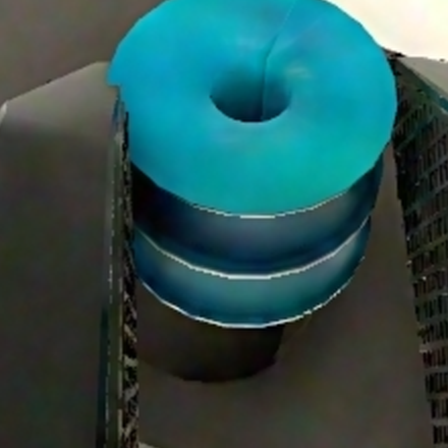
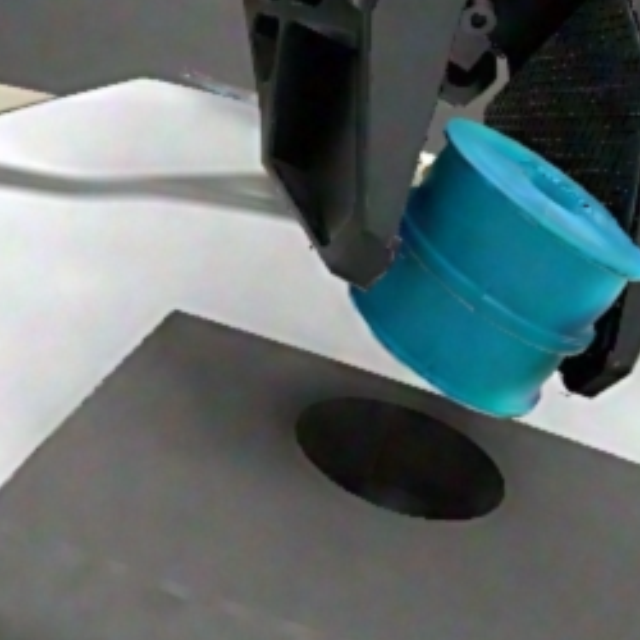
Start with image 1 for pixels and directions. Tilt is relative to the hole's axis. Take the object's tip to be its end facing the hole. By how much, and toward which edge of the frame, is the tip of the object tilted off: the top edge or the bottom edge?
11° toward the bottom edge

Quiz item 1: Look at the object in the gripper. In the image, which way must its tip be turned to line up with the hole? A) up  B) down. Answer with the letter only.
A

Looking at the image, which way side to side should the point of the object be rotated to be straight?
Left

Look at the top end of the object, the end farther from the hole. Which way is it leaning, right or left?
Left
